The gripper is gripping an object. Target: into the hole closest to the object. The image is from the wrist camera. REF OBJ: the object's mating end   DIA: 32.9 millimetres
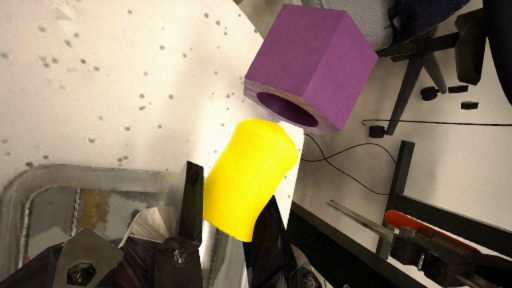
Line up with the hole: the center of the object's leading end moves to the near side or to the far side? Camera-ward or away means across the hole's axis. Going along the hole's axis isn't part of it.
far side
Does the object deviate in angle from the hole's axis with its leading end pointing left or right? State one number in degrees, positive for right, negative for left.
5
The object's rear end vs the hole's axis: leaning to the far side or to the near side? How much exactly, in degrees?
near side, 7°
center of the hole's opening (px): [286, 110]
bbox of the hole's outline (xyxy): [256, 92, 318, 127]
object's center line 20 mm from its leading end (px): [254, 161]
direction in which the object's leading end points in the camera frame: [0.53, -0.82, 0.19]
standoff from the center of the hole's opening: 11 mm
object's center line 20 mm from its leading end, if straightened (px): [257, 163]
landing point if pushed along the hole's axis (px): [287, 106]
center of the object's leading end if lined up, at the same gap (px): [276, 129]
